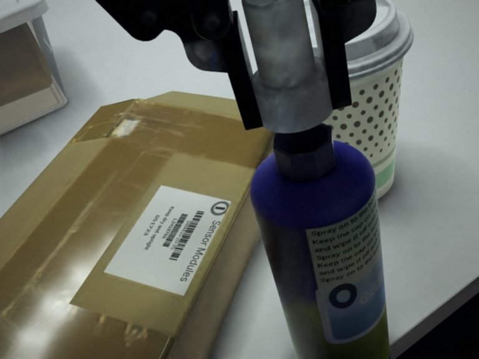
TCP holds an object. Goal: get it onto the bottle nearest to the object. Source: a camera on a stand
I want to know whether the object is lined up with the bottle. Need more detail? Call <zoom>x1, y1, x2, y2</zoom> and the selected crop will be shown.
<zoom>150, 0, 420, 270</zoom>
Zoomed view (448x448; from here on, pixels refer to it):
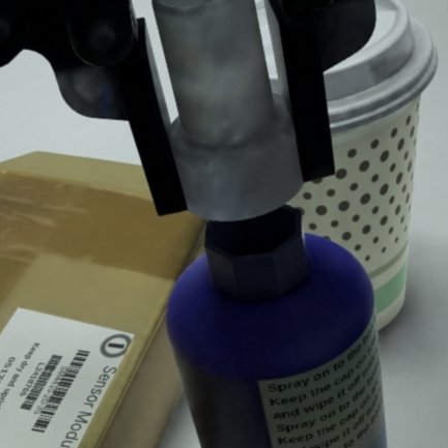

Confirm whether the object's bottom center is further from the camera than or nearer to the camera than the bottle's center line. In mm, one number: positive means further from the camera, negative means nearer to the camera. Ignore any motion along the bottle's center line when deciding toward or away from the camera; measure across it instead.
3

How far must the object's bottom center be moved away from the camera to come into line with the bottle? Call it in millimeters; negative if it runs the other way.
-3

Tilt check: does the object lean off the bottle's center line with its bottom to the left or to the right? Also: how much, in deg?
right, 1°

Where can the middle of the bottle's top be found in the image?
(252, 228)

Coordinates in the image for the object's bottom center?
(241, 181)

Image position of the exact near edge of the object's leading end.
(249, 220)

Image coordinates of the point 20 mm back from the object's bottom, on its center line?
(224, 103)

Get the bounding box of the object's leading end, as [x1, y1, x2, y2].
[178, 144, 307, 222]

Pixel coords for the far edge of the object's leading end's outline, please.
(235, 147)

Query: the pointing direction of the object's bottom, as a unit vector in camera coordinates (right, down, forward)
[0.24, 0.73, 0.64]

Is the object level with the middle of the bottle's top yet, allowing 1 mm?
no

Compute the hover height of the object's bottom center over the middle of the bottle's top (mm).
11 mm

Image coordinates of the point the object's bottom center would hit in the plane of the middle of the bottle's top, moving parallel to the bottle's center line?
(249, 221)
